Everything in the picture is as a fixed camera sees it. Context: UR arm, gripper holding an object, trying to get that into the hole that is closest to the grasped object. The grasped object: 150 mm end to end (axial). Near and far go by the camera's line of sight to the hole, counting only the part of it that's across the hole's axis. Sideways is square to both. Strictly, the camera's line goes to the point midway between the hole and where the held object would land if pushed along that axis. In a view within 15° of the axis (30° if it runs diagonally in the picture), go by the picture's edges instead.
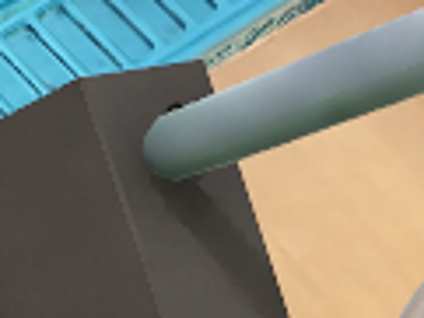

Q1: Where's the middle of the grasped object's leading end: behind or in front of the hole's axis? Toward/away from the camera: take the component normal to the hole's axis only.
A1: In front
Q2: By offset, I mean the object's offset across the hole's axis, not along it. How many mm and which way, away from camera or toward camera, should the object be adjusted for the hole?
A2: 5.2 mm away from the camera.
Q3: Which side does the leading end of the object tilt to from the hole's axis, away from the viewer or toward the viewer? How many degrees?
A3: Away, 10.2°
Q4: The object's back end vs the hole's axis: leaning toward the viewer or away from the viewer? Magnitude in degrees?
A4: Toward, 10.2°
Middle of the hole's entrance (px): x=186, y=143
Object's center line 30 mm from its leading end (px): x=362, y=68
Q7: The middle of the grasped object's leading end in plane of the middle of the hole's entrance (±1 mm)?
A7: Yes
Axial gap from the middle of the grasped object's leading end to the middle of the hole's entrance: 0.4 mm
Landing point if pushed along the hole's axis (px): x=152, y=155
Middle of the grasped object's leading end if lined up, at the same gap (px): x=189, y=141
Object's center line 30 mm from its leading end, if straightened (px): x=396, y=43
